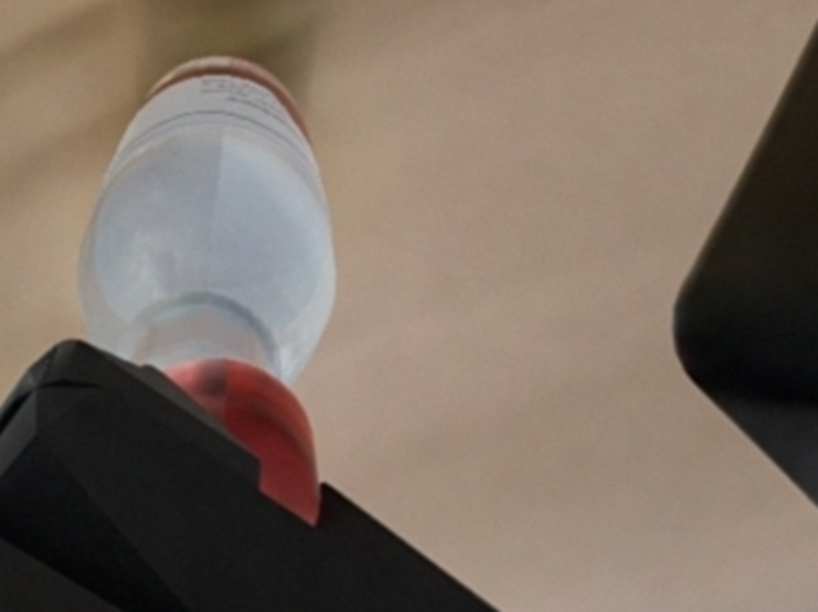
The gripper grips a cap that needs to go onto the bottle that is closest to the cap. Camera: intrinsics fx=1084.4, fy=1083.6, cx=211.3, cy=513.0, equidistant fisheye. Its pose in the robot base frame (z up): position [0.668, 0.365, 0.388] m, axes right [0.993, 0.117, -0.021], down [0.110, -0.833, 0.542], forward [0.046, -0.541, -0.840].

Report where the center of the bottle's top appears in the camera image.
(194, 406)

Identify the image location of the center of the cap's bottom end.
(214, 452)

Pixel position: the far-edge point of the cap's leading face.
(208, 538)

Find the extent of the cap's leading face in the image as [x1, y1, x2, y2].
[114, 358, 314, 538]

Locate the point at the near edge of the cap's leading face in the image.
(220, 358)

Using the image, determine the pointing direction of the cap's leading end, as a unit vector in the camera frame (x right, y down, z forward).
[0.02, -0.54, 0.84]

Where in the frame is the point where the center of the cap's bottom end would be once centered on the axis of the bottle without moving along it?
(189, 471)

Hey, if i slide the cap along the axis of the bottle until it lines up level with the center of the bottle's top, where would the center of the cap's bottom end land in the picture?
(216, 389)

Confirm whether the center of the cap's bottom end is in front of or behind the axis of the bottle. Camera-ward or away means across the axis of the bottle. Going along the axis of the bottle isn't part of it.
In front

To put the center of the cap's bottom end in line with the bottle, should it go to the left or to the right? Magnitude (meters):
Left, 0.004 m

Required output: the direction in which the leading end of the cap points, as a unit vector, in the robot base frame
[0.00, -0.01, -1.00]

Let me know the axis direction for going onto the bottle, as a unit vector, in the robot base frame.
[0.00, 0.00, -1.00]

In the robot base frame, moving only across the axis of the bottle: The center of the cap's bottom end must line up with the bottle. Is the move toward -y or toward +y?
-y
